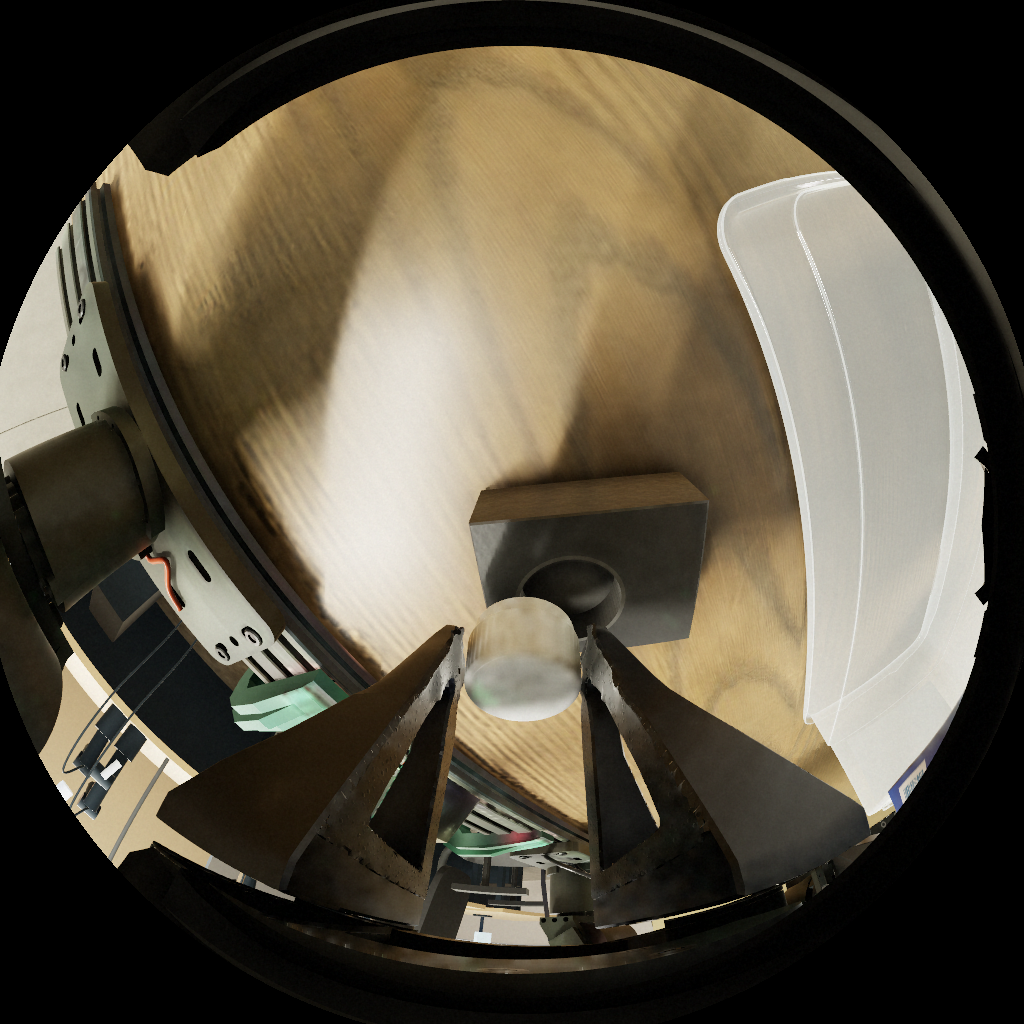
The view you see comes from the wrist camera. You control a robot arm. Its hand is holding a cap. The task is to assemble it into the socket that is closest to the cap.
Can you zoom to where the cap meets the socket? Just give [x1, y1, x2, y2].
[360, 450, 670, 760]
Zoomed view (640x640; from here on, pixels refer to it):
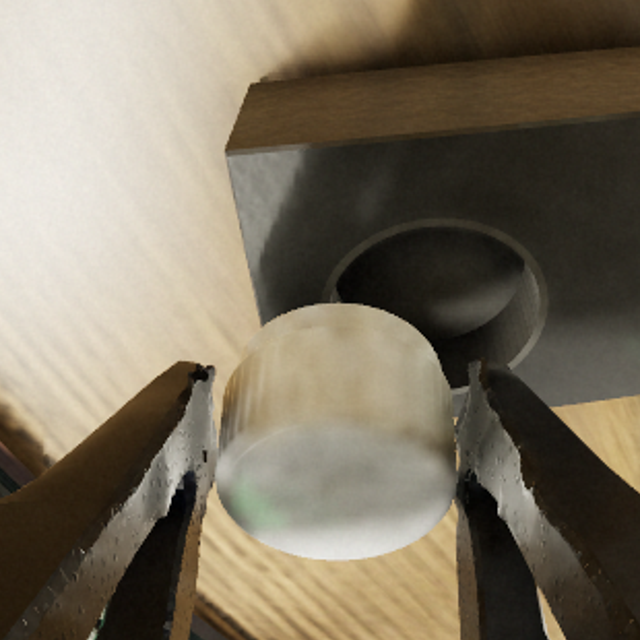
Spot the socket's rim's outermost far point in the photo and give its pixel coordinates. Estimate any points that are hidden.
(433, 392)
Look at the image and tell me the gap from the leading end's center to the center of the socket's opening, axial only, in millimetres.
10
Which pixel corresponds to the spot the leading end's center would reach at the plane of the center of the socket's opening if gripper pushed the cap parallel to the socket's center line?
(341, 337)
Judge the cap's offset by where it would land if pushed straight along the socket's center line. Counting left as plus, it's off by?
14 mm
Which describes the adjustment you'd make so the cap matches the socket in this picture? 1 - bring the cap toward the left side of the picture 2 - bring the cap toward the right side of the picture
2
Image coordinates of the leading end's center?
(338, 383)
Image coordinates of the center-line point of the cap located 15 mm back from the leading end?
(336, 461)
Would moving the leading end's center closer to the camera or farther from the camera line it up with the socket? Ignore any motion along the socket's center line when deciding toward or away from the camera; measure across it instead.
Closer
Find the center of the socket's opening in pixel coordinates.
(434, 316)
